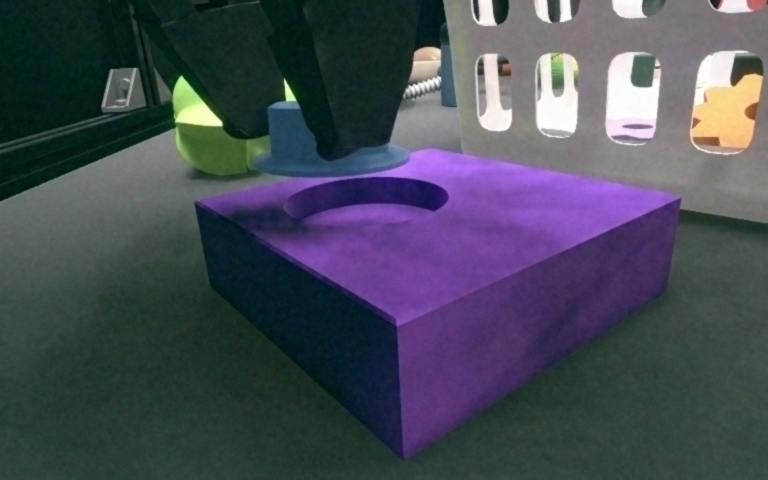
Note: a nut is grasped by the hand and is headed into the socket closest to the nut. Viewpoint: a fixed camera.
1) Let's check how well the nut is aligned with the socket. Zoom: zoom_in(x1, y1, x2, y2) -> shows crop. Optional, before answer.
zoom_in(150, 0, 530, 380)
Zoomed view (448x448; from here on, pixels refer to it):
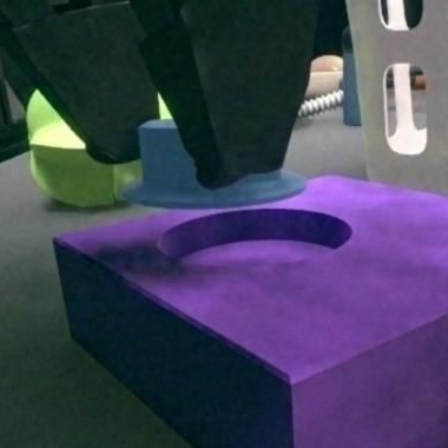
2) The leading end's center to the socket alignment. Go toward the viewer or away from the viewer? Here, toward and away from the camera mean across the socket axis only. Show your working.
Leading end at (215, 190), socket at (254, 233)
Gap along the axis ≈ 10.5 mm
Pushed straight in, it lands at (220, 244)
Its miss has a component of 8.5 px toward the viewer
Scale that way ≈ 1.51 px/mm
Offset = 8.5 / 1.51 = 5.6 mm
So: Away
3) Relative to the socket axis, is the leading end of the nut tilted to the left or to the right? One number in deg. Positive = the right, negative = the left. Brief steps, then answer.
Leading end at (215, 190)
10 mm back along its center line: (212, 135)
If it were straight, that would be at (210, 135)
The difference has a component of 1.6 px to the right
At about 5.6 px/mm, that's 1.6 / 5.6 = 0.3 mm
Its top leans asin(0.3 / 10) = 2° that way, so its leading end points to the left
So: -2
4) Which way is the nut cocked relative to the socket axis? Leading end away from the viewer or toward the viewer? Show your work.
If it were straight, the nut would be seen about 77° from end-on
It's seen about 79° from end-on
Its top leans 79 - 77 = 2° away from the viewer, so its leading end points toward the viewer
So: Toward
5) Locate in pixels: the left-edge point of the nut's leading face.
(122, 194)
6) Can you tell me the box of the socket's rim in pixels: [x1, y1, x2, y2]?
[157, 208, 352, 266]
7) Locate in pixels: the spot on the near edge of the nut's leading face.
(214, 211)
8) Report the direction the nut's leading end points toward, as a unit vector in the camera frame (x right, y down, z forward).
[0.03, 0.94, 0.34]
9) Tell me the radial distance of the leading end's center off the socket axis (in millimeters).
8.9 mm
